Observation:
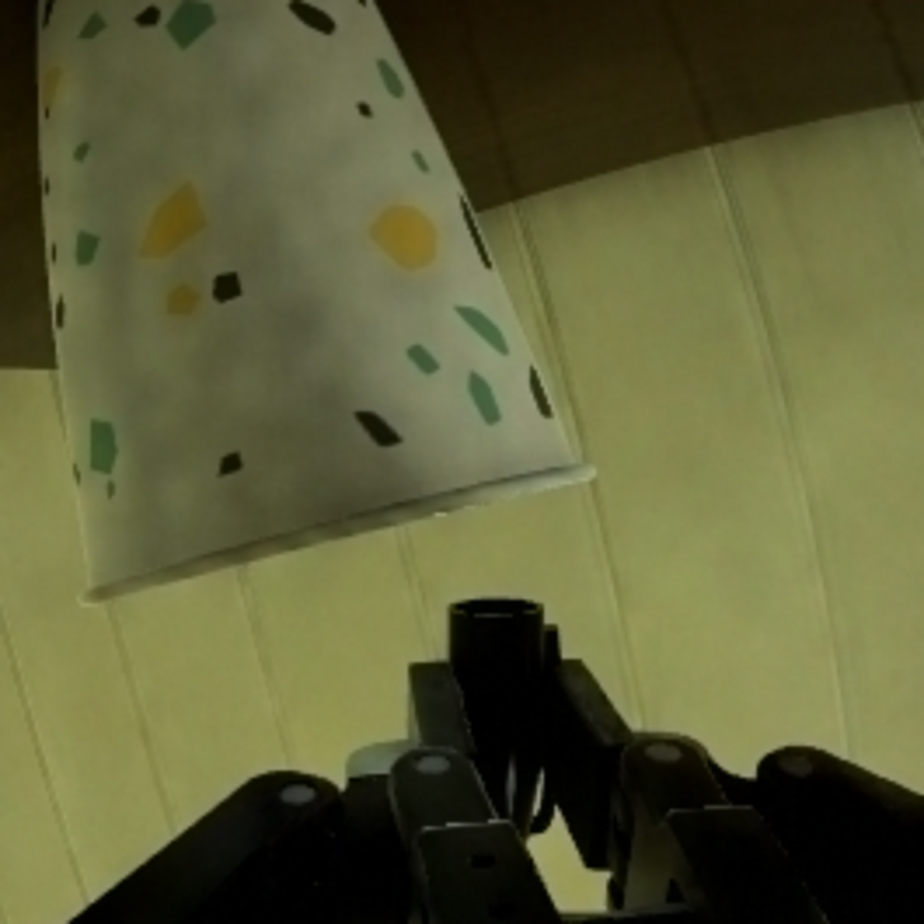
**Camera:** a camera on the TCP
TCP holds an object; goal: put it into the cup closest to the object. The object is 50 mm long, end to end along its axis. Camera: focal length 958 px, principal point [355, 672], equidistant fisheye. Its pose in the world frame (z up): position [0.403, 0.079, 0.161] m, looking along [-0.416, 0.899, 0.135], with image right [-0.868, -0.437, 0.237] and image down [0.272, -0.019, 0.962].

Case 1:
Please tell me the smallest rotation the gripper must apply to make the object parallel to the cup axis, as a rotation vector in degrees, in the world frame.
[11, -7, 0]
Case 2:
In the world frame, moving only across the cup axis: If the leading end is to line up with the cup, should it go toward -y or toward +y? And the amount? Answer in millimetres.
+y, 8 mm
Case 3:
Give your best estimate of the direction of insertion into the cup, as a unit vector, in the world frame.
[0.00, 0.00, -1.00]
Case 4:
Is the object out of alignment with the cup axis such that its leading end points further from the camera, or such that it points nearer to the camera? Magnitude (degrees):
nearer, 6 degrees
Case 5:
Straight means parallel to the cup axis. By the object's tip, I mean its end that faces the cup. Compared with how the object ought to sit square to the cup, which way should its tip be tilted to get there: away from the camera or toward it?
Away from the camera
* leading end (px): [495, 606]
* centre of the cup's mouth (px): [334, 538]
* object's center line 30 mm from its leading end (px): [496, 768]
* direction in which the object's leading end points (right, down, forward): [-0.04, -0.97, -0.25]
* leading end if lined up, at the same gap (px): [359, 641]
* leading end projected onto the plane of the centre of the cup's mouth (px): [472, 505]
